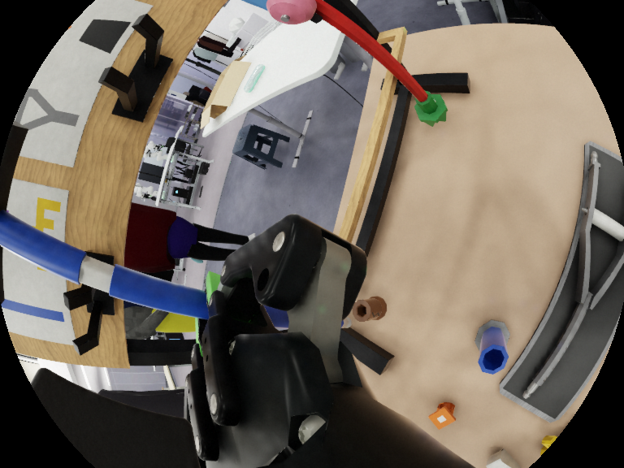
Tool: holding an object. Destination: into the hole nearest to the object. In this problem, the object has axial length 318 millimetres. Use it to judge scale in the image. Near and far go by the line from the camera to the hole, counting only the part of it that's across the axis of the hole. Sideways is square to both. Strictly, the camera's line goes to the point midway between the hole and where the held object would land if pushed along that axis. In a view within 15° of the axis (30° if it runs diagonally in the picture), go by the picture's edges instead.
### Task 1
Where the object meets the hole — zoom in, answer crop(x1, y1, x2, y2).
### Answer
crop(320, 270, 420, 370)
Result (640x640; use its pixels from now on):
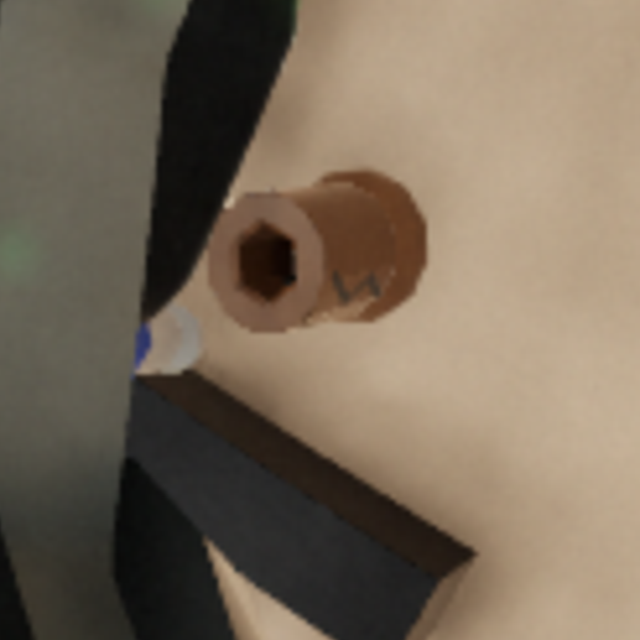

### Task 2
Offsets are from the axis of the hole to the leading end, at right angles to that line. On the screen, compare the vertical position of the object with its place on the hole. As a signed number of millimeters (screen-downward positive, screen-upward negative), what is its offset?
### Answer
+10.6 mm

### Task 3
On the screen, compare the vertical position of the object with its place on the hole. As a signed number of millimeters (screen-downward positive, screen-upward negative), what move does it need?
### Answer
-10.6 mm

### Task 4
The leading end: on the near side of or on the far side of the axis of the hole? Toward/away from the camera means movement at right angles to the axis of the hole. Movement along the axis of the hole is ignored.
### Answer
near side

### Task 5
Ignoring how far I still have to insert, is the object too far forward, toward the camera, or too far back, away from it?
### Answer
It's too far forward.
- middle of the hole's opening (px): [261, 261]
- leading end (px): [187, 339]
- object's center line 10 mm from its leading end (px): [156, 338]
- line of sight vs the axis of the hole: 33°
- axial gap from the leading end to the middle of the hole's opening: 36.0 mm
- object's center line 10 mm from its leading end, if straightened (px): [153, 348]
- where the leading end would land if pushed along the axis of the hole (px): [293, 308]
